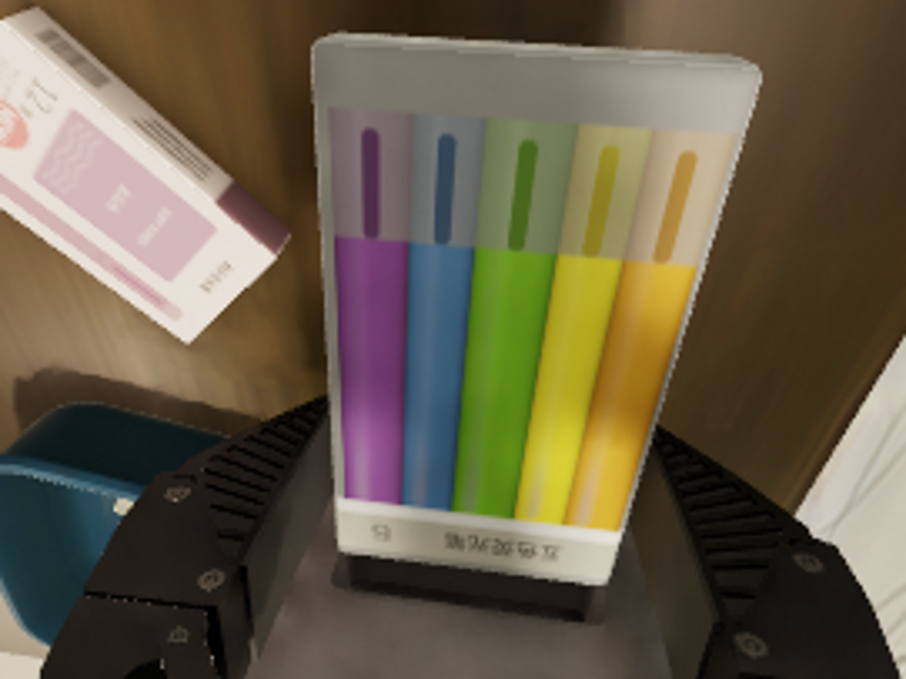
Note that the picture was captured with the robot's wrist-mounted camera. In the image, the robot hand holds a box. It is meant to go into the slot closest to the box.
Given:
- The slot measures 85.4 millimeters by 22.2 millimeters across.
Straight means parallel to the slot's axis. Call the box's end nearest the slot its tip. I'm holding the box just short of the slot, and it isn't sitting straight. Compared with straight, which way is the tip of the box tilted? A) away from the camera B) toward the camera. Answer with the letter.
B

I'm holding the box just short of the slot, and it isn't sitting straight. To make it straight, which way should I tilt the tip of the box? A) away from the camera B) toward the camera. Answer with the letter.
A
